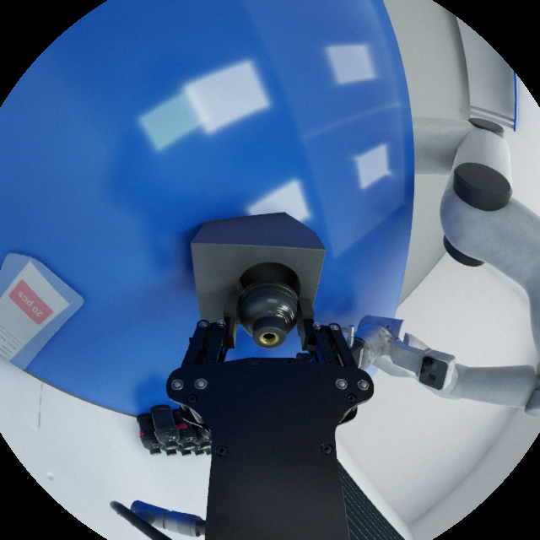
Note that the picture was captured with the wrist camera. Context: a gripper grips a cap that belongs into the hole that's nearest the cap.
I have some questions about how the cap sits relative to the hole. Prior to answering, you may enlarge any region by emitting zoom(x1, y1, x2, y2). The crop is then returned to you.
zoom(170, 230, 310, 370)
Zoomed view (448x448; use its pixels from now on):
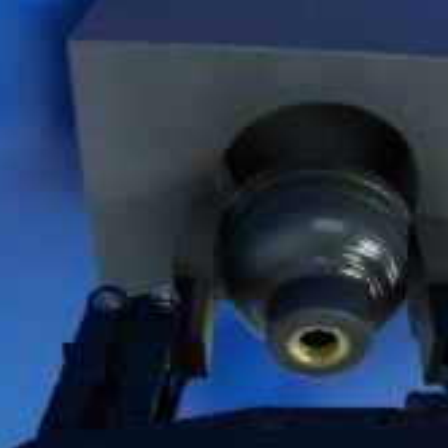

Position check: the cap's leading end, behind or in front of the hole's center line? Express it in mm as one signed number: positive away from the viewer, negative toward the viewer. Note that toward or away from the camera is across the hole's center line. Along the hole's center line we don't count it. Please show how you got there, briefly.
Leading end at [315, 237], hole at [318, 191]
Gap along the axis ≈ 7.2 mm
Pushed straight in, it lands at [314, 216]
Its miss has a component of 25.4 px away from the viewer
Scale that way ≈ 3.62 px/mm
Offset = 25.4 / 3.62 = 7.0 mm
=> 7.0

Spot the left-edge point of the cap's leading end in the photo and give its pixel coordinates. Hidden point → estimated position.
[219, 240]

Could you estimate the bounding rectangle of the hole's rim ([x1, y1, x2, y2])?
[216, 102, 419, 266]

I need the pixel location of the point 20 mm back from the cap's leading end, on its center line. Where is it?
[317, 303]

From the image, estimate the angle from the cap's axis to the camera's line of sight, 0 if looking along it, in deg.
40
